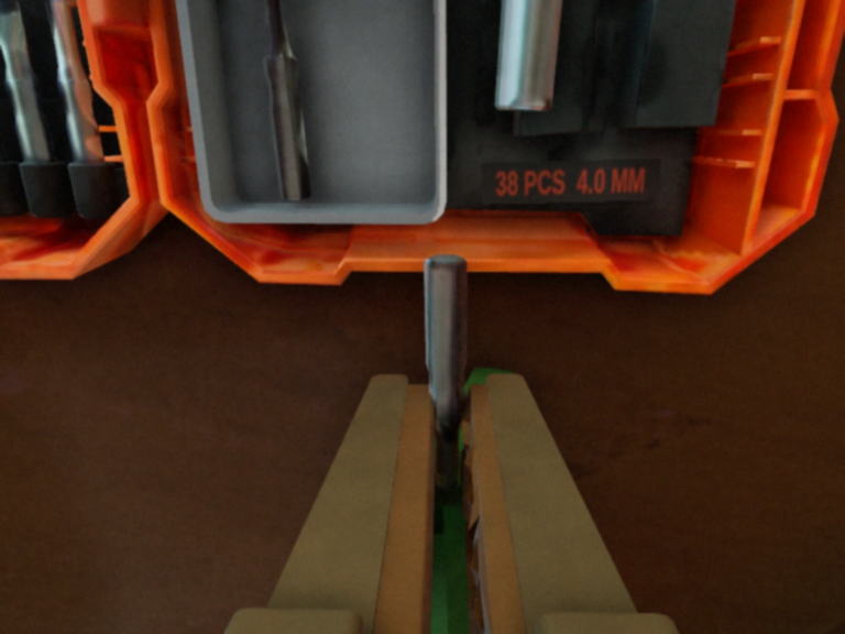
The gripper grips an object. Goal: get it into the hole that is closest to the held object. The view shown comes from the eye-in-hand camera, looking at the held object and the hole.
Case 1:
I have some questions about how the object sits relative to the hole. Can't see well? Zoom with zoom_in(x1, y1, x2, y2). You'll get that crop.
zoom_in(210, 180, 630, 600)
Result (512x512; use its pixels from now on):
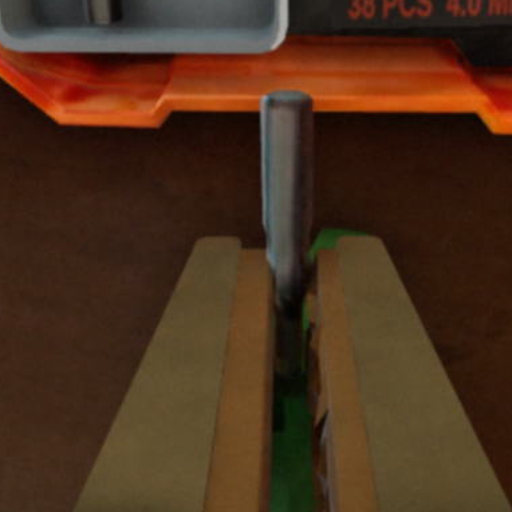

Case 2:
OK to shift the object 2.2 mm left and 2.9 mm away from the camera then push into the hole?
No. That move goes the wrong way. Shift the object 2.2 mm left and 2.9 mm towards the camera. Then slide it straight in.

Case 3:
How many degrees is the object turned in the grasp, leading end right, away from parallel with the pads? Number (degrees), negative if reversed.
0.0
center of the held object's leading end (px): (289, 371)
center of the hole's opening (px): (268, 412)
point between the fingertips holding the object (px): (289, 300)
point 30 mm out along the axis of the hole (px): (256, 109)
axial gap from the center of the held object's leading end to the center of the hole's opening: 2.4 mm
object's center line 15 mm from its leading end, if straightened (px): (286, 234)
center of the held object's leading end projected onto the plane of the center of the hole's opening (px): (289, 391)
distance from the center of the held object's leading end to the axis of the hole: 3.6 mm
